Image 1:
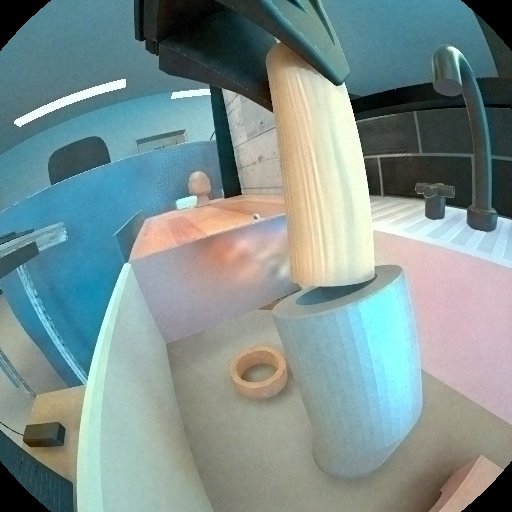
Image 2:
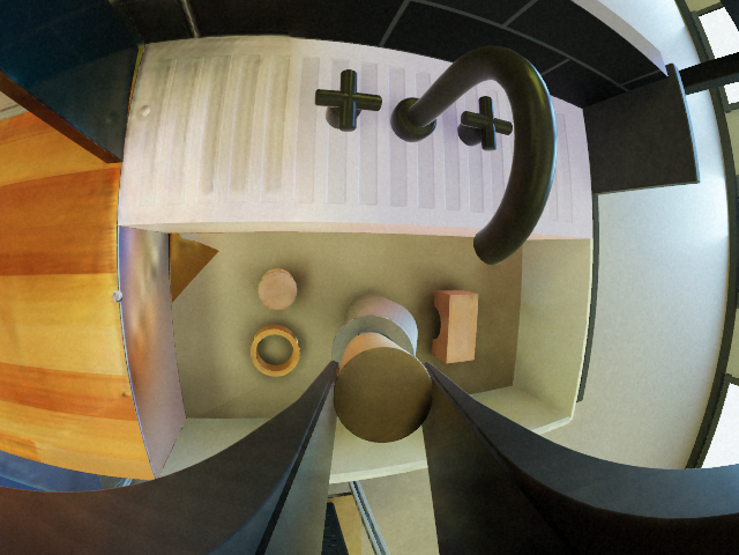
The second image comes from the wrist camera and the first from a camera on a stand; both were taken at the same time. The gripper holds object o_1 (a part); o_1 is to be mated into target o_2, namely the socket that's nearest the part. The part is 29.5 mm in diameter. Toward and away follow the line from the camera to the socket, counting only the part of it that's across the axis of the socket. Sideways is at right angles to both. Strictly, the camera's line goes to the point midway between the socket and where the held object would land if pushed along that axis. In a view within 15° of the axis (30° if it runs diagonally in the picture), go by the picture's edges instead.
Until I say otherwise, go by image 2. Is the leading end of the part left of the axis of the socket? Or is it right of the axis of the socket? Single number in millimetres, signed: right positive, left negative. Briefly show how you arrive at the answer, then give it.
Leading end at (370, 358), socket at (372, 356)
Gap along the axis ≈ 4.2 mm
Pushed straight in, it lands at (371, 356)
Its miss has a component of 0.5 px left
Scale that way ≈ 1.75 px/mm
Offset = 0.5 / 1.75 = 0.3 mm
Answer: -0.3
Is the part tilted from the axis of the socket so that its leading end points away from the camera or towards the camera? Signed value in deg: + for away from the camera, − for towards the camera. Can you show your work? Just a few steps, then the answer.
Leading end at (370, 358)
50 mm back along its center line: (375, 373)
If it were straight, that would be at (351, 394)
The difference has a component of 28.0 px towards the camera
At about 2.18 px/mm, that's 28.0 / 2.18 = 12.8 mm
Its rear end leans asin(12.8 / 50) = 15° that way, so its leading end points away from the camera
Answer: 15
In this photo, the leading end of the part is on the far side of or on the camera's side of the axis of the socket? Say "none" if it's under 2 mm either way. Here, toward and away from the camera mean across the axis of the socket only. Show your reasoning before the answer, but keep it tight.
Image 2: leading end at (370, 358), socket at (372, 356)
Image 1: leading end at (332, 276), socket at (336, 287)
Let g be the gap along the axis, d the offset away from image 2's camera, and s the offset to the right in image 2
s ≈ -0.3 mm
In image 2 it looks 1.4 mm out along the axis: 0.34 g + 0.94 d = 1.4
In image 1 it looks 4.2 mm out along the axis: 0.98 g - 0.04 d - 0.2 s = 4.2
Solving: g = 4.2 mm, d = 0.0 mm
Answer: none
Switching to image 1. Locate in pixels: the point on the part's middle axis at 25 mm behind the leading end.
(327, 204)
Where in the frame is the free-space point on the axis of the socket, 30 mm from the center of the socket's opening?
(307, 207)
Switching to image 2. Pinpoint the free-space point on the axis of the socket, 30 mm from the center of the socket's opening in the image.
(362, 375)
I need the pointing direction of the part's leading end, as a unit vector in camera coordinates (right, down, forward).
[-0.04, 0.12, 0.99]
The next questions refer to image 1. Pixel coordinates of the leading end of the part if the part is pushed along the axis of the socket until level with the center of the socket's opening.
(336, 287)
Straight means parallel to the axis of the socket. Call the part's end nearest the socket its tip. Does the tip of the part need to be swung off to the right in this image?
Yes.
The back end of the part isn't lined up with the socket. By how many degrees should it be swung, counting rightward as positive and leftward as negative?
-16°
